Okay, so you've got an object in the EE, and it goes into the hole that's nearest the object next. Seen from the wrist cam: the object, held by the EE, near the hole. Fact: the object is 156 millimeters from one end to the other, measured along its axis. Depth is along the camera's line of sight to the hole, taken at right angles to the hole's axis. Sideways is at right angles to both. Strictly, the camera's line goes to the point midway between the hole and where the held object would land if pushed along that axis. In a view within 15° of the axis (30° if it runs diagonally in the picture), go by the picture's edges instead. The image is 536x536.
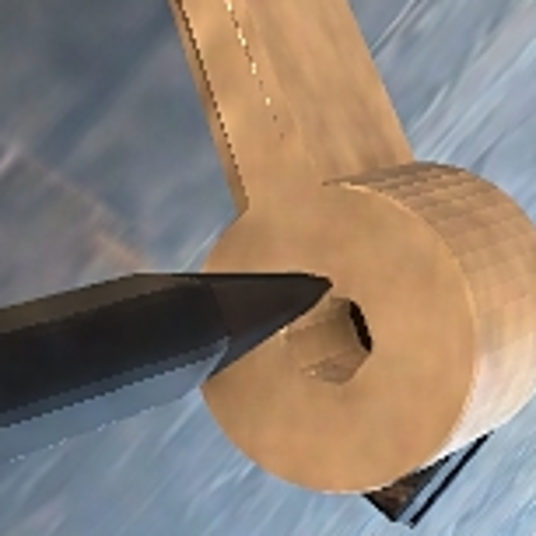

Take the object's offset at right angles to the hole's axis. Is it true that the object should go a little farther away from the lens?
Yes

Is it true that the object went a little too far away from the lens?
No

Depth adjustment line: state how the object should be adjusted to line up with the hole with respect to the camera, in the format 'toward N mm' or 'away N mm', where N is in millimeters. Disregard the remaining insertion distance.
away 2 mm

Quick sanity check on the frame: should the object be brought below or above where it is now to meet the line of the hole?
Below

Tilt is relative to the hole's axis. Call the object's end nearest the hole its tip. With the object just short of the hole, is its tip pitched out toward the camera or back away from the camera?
Out toward the camera

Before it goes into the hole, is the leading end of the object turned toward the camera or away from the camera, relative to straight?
toward

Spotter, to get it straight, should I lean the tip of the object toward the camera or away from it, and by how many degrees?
Away from the camera, 4°
